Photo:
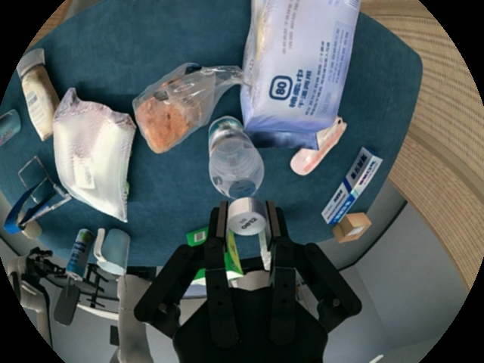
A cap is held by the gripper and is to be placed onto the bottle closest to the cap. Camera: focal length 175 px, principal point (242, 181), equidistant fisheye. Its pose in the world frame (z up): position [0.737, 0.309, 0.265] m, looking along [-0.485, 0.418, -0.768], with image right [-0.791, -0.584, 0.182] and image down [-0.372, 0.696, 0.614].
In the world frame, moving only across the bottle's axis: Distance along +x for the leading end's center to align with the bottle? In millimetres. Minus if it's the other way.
+2
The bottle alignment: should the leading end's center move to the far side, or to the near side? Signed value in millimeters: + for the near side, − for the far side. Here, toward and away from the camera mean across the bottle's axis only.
+3
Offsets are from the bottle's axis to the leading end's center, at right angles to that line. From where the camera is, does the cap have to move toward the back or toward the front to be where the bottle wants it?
front
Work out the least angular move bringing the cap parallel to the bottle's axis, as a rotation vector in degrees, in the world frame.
[6, -8, 0]
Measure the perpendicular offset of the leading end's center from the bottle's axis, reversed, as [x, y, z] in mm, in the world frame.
[1.8, -2.9, 0.0]
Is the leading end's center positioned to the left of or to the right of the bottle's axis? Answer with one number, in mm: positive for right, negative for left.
-1
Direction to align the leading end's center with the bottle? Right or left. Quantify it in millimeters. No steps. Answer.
Right, 1 mm
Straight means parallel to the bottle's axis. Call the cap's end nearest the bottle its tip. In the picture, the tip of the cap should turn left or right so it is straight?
left
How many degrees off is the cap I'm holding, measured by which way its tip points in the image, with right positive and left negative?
10°
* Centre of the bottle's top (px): (245, 200)
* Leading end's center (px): (246, 209)
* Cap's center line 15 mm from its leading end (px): (247, 224)
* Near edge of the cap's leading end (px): (243, 196)
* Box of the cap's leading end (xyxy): [228, 196, 265, 221]
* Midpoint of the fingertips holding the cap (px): (246, 213)
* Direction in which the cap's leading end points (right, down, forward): [-0.01, -0.62, 0.79]
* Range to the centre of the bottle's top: 14.8 cm
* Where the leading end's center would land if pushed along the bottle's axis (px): (245, 203)
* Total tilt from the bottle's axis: 10 deg
